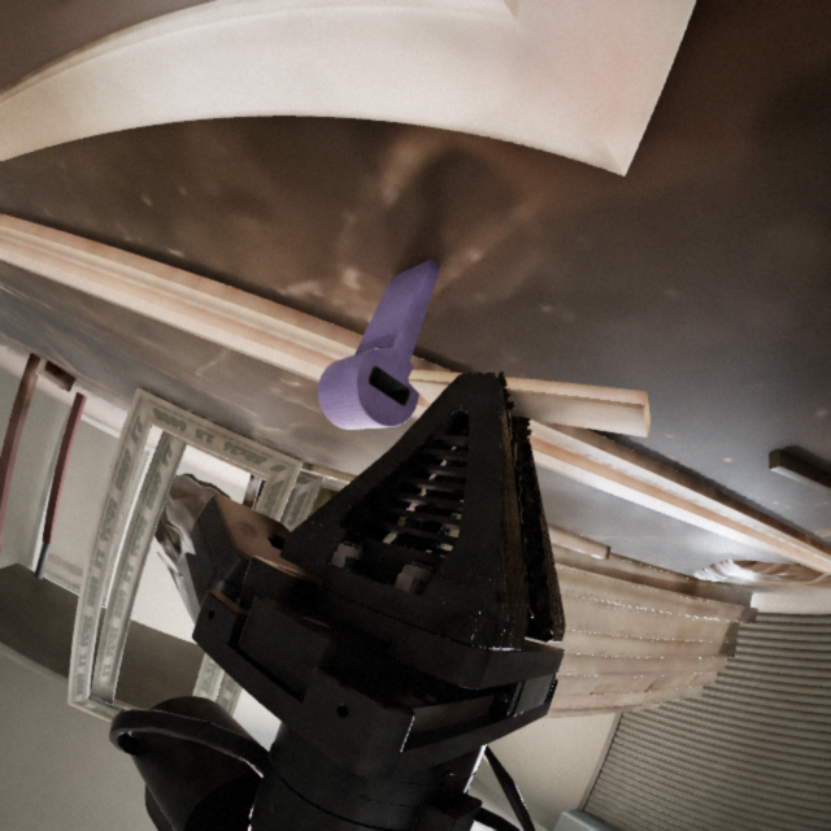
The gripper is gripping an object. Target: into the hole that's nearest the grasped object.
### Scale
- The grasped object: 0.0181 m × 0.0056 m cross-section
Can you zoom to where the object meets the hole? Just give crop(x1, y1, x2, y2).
crop(320, 260, 590, 530)
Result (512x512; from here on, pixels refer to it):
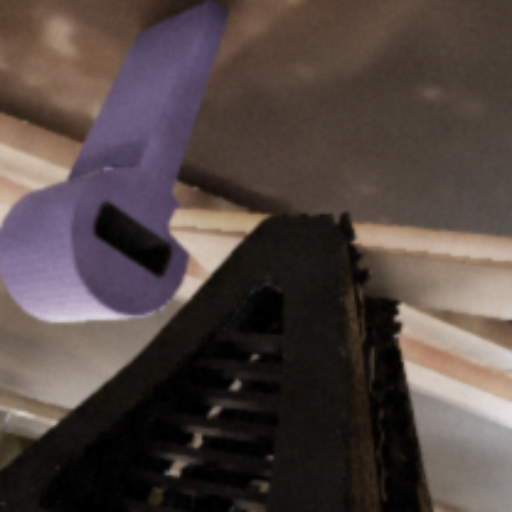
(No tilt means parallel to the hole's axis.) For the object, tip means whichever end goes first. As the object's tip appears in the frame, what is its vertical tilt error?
Tip tilted up
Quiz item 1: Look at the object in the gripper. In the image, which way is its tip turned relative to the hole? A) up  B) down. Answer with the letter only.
A
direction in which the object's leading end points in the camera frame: [-0.76, -0.13, 0.64]
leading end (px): (196,242)
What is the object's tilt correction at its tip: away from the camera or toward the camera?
The tip needs 6° away from the camera.
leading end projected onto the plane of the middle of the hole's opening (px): (128,253)
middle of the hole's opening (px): (133,240)
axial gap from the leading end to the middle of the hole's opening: 21.6 mm
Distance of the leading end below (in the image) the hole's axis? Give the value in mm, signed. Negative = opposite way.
2.6
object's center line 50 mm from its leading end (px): (435,271)
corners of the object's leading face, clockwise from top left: (178,204), (224,254), (213,277), (166,229)
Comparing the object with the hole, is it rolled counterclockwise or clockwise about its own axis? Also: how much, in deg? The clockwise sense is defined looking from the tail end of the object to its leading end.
clockwise, 3 deg
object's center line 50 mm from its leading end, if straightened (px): (417,209)
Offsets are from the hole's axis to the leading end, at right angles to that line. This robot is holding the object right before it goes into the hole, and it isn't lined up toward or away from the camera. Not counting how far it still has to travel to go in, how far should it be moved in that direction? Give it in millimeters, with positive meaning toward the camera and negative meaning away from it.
-2.1 mm
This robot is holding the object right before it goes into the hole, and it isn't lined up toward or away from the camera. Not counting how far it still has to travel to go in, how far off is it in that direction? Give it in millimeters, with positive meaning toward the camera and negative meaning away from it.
+2.1 mm
